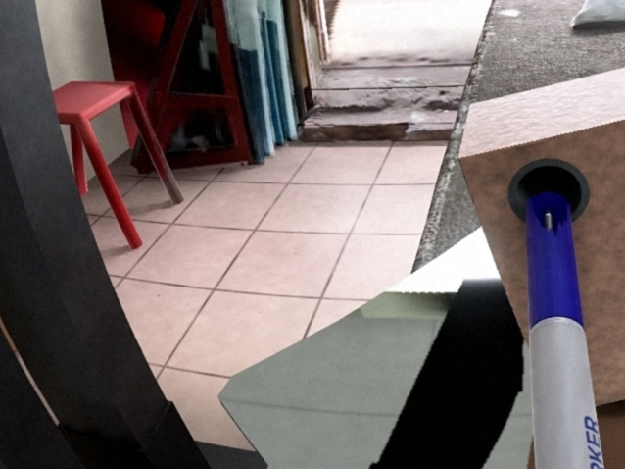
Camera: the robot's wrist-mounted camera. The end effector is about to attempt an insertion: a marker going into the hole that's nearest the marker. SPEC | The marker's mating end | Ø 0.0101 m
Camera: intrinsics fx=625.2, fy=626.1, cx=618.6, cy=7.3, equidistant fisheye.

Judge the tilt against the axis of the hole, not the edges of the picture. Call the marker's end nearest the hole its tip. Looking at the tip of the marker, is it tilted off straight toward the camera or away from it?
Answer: Toward
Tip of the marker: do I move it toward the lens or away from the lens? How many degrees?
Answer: Away from the lens, 8°
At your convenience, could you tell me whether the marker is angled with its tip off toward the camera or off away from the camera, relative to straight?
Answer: Toward
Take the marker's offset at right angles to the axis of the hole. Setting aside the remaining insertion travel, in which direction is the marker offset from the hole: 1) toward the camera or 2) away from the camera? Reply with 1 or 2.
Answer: 2
